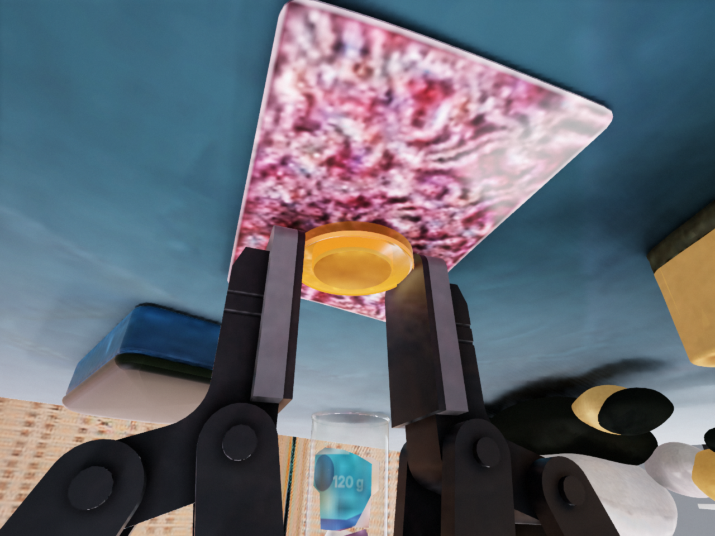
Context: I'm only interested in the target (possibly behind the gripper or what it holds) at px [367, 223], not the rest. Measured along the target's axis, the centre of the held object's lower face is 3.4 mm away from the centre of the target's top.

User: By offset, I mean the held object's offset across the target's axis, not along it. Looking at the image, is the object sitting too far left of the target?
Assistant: Yes

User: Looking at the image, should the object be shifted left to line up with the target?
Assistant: No

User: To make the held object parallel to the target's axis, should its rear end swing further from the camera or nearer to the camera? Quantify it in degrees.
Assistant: nearer, 1°

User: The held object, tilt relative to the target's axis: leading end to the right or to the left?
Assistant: left

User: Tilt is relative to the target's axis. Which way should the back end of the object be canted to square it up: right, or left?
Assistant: It should be canted left.

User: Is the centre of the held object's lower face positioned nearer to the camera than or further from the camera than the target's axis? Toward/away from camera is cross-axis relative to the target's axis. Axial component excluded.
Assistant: further

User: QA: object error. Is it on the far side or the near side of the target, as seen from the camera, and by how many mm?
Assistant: Far side, 8 mm

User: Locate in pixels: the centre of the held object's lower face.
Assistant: (352, 253)

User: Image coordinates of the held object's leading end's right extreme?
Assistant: (411, 253)

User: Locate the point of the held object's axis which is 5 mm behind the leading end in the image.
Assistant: (352, 270)

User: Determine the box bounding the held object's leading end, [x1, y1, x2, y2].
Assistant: [293, 217, 411, 280]

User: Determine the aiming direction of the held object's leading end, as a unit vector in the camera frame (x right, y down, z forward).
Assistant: [0.00, -0.87, 0.49]

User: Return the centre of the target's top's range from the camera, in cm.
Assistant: 9.5 cm

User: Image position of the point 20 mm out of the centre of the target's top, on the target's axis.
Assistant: (365, 300)

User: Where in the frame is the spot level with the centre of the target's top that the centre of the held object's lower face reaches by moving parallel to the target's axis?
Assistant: (353, 241)

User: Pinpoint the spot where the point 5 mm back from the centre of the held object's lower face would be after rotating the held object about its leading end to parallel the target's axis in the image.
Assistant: (351, 270)

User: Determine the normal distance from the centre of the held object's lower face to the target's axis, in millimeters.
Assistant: 9 mm
